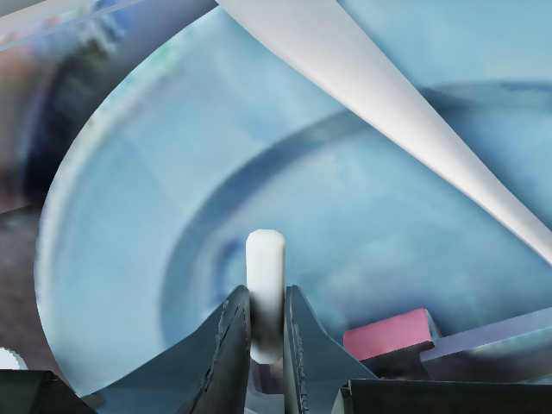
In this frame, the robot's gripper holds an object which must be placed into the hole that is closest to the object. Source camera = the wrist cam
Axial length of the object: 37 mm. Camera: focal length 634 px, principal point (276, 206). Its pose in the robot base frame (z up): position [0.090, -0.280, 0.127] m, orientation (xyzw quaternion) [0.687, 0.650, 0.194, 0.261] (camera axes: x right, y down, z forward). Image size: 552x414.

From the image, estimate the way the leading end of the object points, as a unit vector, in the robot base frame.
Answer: [0.99, -0.07, 0.10]
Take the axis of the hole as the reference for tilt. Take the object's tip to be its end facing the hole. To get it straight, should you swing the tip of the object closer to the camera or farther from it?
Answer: farther
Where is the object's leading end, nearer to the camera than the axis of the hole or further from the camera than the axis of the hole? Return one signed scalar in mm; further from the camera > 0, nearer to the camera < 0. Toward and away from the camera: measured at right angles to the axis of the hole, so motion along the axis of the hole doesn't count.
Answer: 3.5
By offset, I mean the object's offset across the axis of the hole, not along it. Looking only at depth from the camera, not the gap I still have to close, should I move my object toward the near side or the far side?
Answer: Toward the near side.
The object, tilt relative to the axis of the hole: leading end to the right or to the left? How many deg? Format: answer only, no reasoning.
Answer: 5 deg left
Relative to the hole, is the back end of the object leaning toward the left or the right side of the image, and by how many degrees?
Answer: Toward the right side, 5 degrees
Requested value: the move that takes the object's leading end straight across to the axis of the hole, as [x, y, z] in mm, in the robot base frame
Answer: [0.0, 2.7, 3.1]
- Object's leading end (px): (266, 358)
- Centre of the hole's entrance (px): (277, 375)
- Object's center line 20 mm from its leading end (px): (266, 294)
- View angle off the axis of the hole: 38 deg
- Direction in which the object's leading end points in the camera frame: [0.00, 0.85, 0.53]
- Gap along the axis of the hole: 2.7 mm
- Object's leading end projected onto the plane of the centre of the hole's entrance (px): (267, 365)
